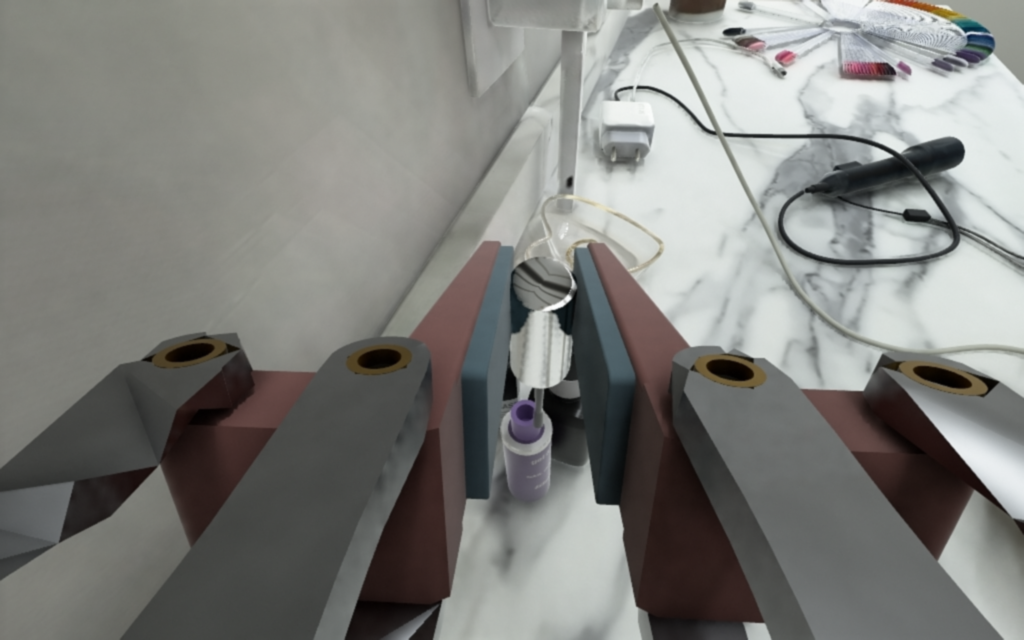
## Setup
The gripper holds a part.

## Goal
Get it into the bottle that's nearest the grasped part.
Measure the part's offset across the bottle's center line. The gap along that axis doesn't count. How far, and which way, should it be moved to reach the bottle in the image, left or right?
4.5 mm left
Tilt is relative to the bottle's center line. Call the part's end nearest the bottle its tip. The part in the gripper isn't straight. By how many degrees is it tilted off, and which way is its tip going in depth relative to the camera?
9.3°, tip away from the camera
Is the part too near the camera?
Yes
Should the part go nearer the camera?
No
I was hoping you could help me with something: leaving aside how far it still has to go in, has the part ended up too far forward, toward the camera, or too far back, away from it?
forward
